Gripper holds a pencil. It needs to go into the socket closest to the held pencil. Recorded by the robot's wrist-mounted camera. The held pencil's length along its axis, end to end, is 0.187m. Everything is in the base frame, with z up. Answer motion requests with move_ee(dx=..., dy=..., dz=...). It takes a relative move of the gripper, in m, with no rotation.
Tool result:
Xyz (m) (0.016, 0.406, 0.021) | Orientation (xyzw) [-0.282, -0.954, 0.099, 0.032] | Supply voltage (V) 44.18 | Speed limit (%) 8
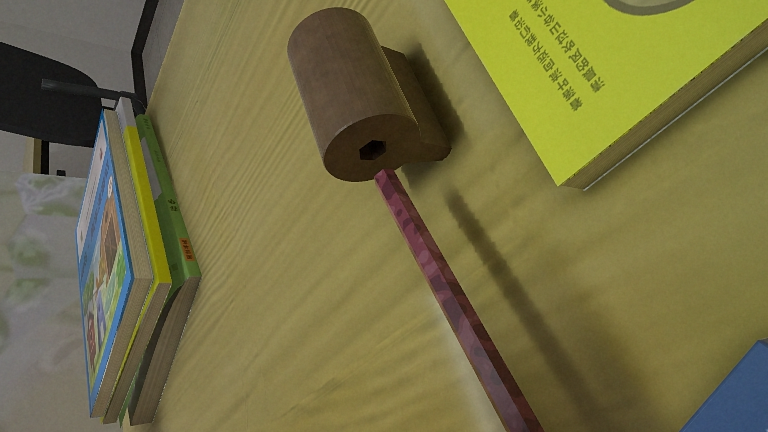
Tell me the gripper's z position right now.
0.021

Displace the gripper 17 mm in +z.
move_ee(dx=0.000, dy=0.000, dz=0.017)
